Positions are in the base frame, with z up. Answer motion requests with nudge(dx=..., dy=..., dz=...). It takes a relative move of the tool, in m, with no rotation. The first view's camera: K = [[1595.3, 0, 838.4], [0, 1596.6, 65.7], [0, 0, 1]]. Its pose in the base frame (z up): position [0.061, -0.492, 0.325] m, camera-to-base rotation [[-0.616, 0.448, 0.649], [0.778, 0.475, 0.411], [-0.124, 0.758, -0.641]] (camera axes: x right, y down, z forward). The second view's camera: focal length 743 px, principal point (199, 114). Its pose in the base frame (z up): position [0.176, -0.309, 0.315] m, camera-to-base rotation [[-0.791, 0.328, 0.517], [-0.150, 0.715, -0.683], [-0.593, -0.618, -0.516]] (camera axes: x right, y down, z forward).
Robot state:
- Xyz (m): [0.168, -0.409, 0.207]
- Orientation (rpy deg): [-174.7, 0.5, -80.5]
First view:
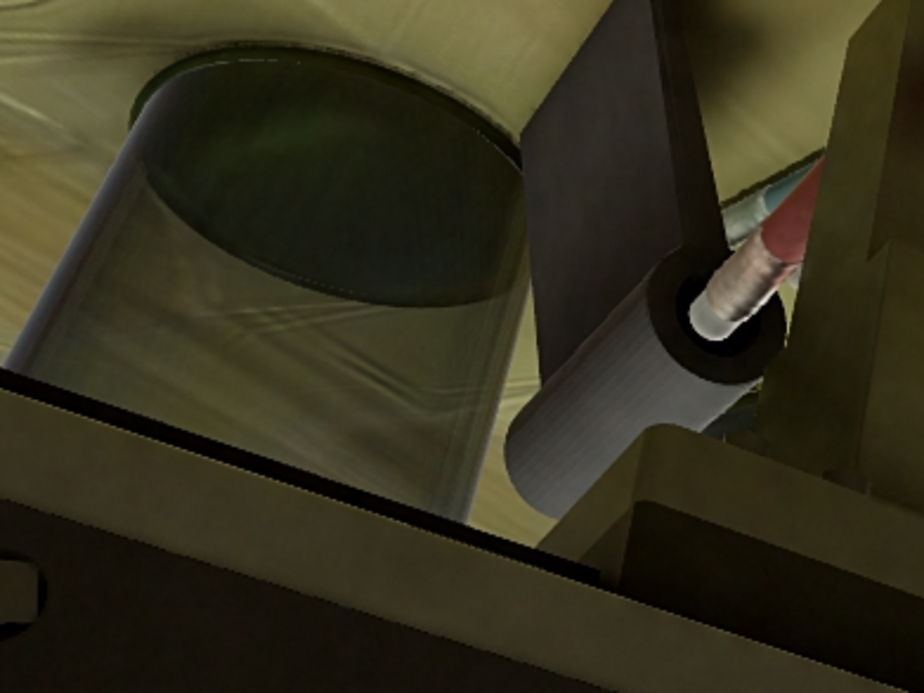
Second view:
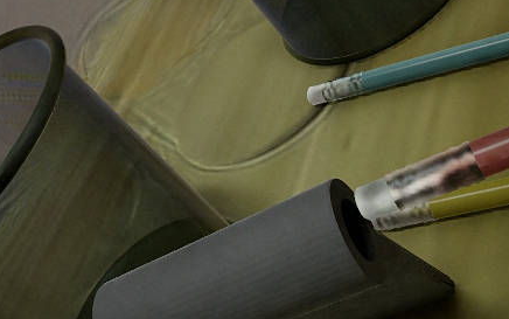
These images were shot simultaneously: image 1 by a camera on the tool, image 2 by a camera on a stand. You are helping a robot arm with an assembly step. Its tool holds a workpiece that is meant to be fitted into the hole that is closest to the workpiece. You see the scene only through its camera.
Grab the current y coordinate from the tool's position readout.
-0.409 m
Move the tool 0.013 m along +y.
nudge(dx=0.000, dy=0.013, dz=0.000)
